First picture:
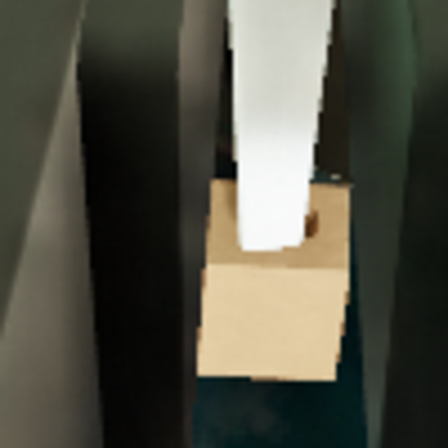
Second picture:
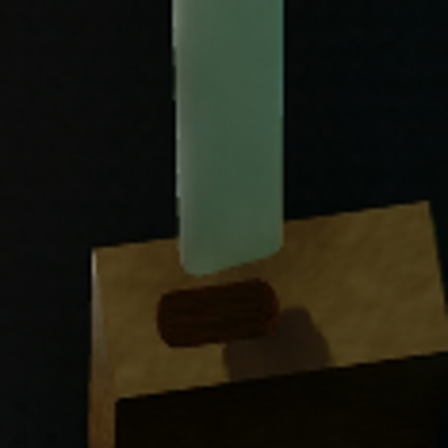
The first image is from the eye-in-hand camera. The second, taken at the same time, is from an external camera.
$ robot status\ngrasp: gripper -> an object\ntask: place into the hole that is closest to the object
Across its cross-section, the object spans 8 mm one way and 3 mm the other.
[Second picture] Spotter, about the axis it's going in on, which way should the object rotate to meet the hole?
Clockwise
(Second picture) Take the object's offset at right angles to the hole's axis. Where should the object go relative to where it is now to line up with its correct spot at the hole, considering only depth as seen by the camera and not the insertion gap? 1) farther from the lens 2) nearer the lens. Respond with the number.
2
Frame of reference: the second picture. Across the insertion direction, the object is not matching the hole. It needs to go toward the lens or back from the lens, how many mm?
Toward the lens, 4.3 mm.
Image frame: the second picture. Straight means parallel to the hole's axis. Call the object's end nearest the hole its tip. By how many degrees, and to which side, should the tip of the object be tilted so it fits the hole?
3.2° to the left
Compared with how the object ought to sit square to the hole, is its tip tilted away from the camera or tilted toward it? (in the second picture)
Toward it
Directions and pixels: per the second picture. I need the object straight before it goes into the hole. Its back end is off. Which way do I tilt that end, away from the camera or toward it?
Toward the camera.
